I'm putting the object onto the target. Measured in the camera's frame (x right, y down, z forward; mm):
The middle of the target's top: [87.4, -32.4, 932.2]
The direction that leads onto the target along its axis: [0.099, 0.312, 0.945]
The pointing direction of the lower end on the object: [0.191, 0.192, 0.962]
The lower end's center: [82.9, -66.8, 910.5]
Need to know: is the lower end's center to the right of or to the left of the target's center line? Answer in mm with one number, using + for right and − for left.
-1.4
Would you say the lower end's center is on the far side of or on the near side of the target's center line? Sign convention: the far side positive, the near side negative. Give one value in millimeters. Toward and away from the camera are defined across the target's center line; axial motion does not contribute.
+25.8
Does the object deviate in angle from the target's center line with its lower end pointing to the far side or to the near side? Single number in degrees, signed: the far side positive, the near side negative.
+7
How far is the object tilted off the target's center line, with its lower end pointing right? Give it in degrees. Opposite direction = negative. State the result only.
+5
